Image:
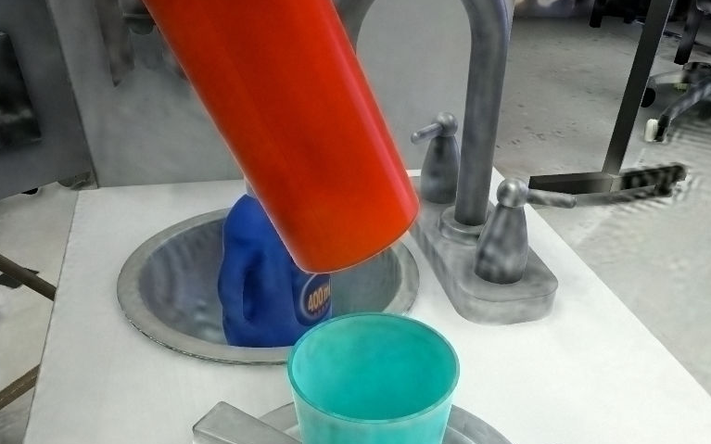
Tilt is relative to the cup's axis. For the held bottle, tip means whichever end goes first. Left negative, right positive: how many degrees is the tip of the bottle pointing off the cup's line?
27°

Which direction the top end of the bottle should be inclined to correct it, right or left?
It should be inclined to the right.

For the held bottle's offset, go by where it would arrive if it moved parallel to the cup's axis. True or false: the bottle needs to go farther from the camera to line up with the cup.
False

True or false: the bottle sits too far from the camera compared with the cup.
True

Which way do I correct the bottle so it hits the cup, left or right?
right

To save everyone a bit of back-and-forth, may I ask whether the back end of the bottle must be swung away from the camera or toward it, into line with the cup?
Toward

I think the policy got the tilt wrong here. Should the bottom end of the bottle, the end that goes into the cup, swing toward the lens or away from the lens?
away
